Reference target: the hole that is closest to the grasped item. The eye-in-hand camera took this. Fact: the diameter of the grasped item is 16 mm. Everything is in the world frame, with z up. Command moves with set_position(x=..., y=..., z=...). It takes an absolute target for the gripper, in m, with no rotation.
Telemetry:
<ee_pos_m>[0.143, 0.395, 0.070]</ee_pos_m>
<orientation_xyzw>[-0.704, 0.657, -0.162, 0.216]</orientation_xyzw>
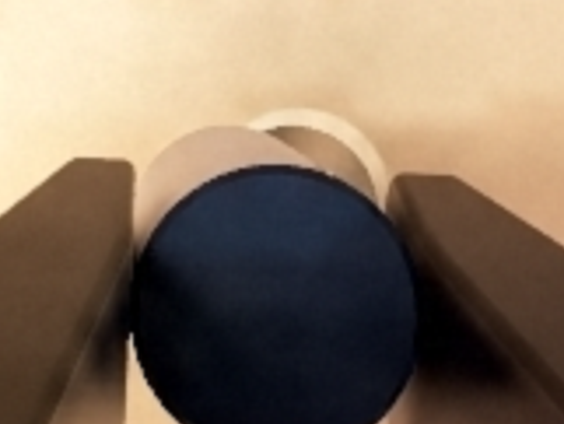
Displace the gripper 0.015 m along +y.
set_position(x=0.143, y=0.410, z=0.070)
